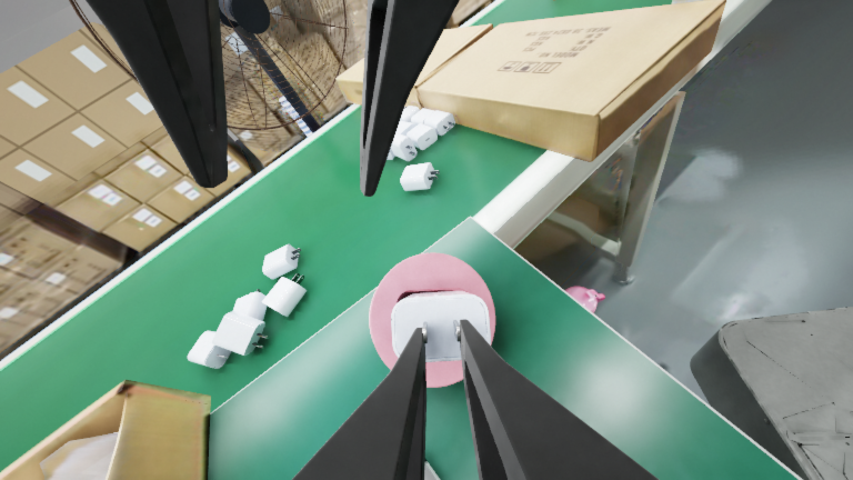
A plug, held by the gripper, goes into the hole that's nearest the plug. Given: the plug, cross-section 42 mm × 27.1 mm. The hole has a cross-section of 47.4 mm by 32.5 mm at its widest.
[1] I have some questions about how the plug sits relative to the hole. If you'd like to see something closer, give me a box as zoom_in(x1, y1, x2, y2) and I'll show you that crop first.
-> zoom_in(380, 220, 550, 390)
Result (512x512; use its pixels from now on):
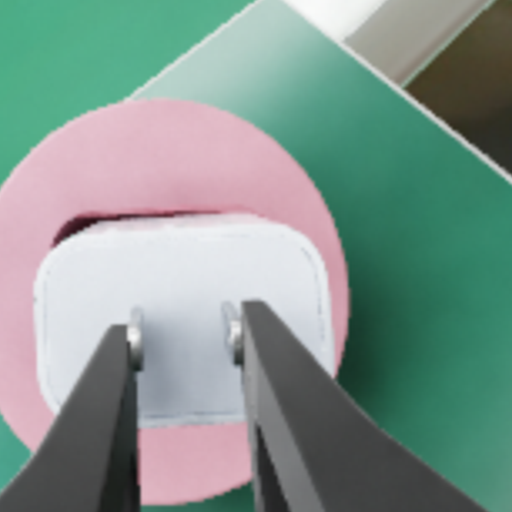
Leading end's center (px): (178, 288)
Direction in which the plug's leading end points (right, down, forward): [0.03, 0.14, 0.99]
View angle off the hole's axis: 15°
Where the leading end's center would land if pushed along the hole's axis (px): (169, 288)
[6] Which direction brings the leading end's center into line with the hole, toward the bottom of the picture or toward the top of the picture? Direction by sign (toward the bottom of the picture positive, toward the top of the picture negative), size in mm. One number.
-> 0
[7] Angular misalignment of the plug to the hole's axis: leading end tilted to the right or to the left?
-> Right
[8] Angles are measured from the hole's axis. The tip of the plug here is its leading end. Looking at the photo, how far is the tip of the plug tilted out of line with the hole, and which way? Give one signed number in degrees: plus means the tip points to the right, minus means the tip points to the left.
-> 14°
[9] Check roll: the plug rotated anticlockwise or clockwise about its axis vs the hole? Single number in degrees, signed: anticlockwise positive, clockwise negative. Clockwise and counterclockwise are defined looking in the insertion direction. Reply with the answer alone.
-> 0
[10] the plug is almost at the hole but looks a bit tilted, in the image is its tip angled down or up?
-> its tip is angled up.
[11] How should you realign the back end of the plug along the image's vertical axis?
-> Tilt it up
